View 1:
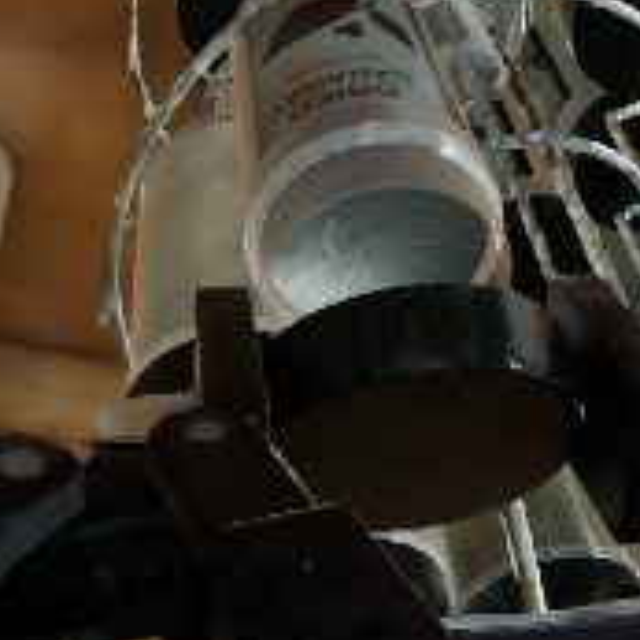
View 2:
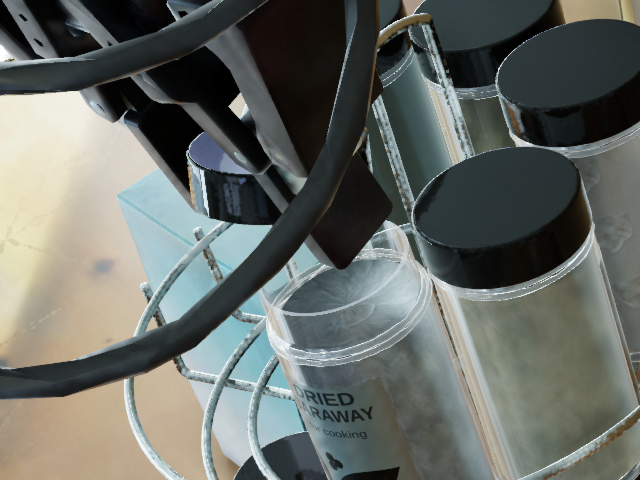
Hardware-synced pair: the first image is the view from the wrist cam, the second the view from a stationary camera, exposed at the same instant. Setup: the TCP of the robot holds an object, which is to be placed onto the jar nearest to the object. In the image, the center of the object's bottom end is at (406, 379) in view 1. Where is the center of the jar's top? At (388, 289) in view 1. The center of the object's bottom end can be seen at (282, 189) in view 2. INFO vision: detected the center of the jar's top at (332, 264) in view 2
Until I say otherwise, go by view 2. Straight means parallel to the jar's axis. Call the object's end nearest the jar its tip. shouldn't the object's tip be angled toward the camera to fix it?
no
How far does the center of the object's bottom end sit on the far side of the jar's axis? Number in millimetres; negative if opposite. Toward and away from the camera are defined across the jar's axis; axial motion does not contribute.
-5.4
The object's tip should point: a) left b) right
b
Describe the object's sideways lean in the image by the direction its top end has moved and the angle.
Right, 13.3°
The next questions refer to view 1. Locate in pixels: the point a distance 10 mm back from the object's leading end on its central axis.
(416, 444)
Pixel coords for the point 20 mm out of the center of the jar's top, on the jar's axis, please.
(407, 373)
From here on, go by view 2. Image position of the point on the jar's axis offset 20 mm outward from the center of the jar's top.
(308, 201)
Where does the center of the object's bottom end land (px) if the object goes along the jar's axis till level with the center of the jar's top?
(318, 282)
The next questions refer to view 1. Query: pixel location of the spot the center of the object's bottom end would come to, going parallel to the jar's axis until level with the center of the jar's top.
(378, 253)
